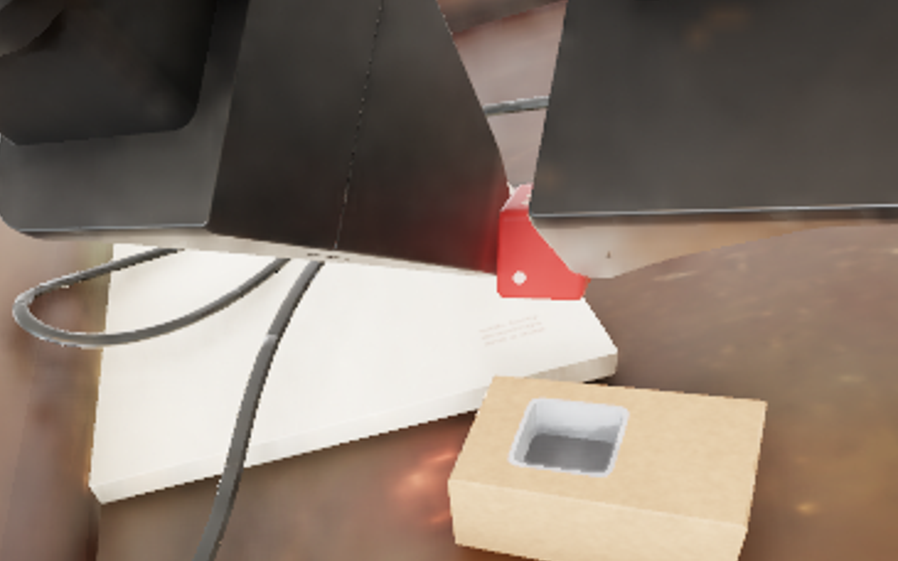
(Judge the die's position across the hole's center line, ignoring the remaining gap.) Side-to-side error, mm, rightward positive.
-4.5 mm

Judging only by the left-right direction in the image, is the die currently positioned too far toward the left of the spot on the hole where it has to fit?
Yes

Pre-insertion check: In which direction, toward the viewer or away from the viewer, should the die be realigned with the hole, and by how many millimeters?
Toward the viewer, 10.2 mm

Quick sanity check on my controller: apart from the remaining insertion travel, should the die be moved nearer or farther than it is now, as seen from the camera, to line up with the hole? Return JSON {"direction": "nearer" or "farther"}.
{"direction": "nearer"}

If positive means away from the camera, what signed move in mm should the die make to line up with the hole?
-10.2 mm

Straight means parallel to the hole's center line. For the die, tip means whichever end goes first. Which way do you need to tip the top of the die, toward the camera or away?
toward
